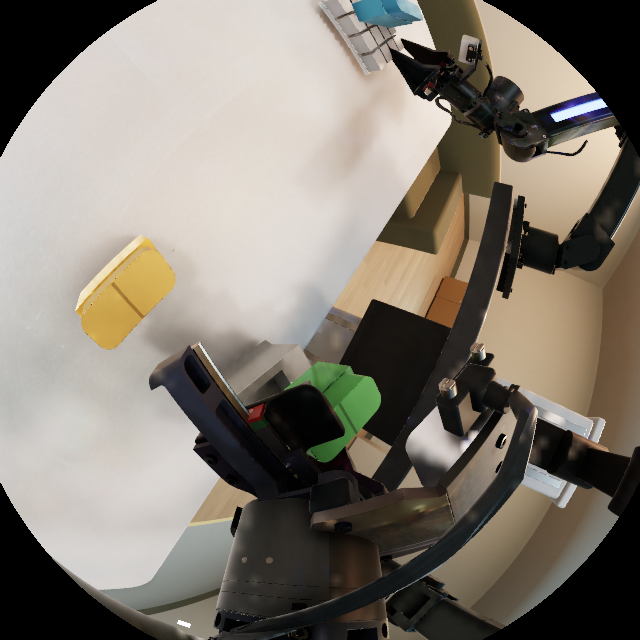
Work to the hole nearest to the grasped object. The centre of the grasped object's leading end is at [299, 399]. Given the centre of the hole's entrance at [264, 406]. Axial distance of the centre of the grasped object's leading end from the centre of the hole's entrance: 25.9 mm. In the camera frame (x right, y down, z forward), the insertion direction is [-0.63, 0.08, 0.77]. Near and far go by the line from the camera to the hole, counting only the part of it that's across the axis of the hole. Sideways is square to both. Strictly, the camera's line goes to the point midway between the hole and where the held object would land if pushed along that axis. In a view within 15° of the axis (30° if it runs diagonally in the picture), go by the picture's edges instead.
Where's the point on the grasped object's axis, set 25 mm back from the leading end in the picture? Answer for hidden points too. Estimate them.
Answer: [317, 407]
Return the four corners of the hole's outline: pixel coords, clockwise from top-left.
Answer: [224, 416], [281, 369], [299, 397], [247, 444]
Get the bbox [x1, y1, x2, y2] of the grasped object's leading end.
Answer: [258, 360, 334, 438]
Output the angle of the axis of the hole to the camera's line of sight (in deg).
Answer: 29
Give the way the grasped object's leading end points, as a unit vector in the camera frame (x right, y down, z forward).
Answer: [-0.58, 0.05, 0.81]
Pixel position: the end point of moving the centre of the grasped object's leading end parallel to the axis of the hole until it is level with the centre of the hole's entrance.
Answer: [282, 394]
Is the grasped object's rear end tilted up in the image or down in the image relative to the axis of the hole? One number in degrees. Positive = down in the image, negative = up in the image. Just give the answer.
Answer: 4
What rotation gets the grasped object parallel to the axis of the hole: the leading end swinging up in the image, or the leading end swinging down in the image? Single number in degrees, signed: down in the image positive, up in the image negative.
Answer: 4
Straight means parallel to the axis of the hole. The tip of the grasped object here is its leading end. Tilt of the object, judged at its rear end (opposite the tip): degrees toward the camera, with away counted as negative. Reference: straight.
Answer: 3°
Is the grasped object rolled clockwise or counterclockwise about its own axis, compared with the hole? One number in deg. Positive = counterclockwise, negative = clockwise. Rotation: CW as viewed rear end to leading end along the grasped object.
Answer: 0
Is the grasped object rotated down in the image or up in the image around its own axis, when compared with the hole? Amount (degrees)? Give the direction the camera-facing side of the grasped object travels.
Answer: 0 degrees
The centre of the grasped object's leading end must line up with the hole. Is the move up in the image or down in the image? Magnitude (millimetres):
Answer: 15.5 mm down
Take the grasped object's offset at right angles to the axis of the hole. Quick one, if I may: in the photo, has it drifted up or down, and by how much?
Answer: Up, 15.5 mm
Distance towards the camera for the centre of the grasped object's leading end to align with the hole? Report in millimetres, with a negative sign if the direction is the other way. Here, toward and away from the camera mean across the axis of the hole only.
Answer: 12.0
